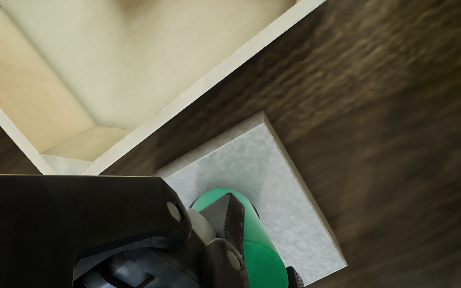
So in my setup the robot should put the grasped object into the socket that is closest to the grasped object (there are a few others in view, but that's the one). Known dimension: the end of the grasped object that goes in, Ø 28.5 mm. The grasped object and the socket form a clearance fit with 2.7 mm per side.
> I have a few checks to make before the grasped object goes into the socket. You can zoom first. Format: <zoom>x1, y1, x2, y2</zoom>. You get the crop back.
<zoom>140, 128, 300, 288</zoom>
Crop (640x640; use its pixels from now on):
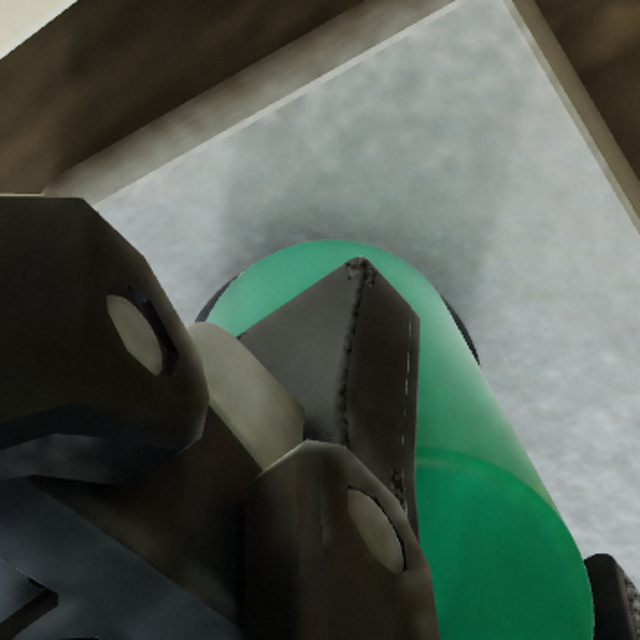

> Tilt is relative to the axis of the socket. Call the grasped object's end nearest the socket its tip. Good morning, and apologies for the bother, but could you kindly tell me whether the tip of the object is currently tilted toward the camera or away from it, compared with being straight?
Away

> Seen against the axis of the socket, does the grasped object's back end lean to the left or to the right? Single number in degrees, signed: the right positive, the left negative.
8

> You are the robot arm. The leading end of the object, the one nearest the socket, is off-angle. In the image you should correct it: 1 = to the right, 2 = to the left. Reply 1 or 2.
1

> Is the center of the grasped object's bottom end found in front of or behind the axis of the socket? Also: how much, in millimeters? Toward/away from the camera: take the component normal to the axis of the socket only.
In front, 4.7 mm

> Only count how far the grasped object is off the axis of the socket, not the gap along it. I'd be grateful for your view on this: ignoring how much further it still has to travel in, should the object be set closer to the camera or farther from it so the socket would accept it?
farther
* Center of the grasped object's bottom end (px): (327, 367)
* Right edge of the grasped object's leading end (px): (457, 385)
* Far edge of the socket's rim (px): (303, 533)
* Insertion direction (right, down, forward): [0.06, -0.23, 0.97]
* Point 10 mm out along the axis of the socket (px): (321, 436)
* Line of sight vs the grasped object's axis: 19 deg
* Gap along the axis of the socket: 3.2 mm
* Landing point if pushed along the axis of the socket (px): (329, 355)
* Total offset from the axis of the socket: 4.7 mm
